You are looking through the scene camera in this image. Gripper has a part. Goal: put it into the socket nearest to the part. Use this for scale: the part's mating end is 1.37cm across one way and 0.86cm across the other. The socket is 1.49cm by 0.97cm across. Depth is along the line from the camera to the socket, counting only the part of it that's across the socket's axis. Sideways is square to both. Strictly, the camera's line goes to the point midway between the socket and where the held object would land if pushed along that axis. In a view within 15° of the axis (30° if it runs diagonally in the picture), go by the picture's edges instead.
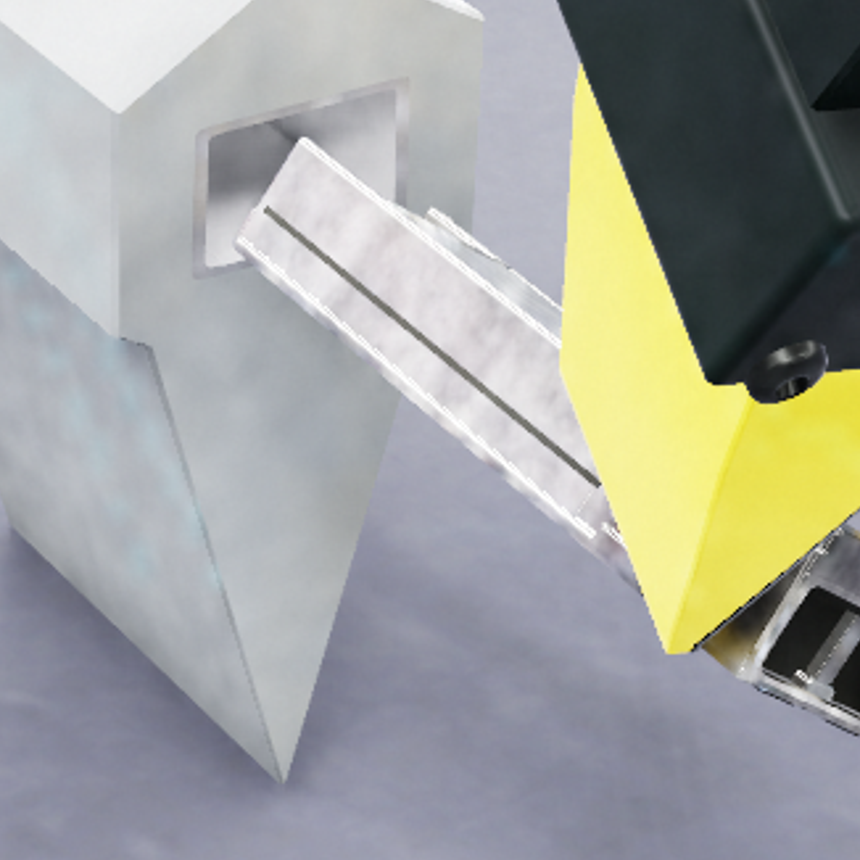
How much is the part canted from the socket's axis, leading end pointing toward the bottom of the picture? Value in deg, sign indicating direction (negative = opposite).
-1
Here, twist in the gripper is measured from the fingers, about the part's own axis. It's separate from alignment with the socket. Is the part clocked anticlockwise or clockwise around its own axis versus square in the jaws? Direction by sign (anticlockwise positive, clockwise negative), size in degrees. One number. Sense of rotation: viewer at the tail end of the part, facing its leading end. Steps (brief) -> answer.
Across its leading end, its midline runs from (295, 279) to (365, 167)
Square in the fingers, that would run from (318, 283) to (342, 162)
So it's rolled about 27° clockwise
Final answer: -27
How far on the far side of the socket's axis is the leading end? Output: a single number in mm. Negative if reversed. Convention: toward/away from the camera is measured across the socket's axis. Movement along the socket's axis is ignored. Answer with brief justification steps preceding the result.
Leading end at (330, 223), socket at (302, 178)
Gap along the axis ≈ 8.1 mm
Pushed straight in, it lands at (265, 172)
Its miss has a component of 32.6 px nearer to the camera
Scale that way ≈ 11.44 px/mm
Offset = 32.6 / 11.44 = 2.8 mm
Final answer: -2.8
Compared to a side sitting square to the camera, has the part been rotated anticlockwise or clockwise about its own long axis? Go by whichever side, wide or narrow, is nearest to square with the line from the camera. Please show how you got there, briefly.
Across its leading end, its midline runs from (295, 279) to (365, 167)
Square to the camera, that would run from (289, 275) to (371, 171)
So it's rolled about 8° anticlockwise
Final answer: anticlockwise
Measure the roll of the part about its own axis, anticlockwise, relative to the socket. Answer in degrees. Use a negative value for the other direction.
-37
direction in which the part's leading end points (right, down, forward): [-0.50, -0.54, 0.68]
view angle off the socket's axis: 41°
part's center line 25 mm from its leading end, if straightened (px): (547, 393)
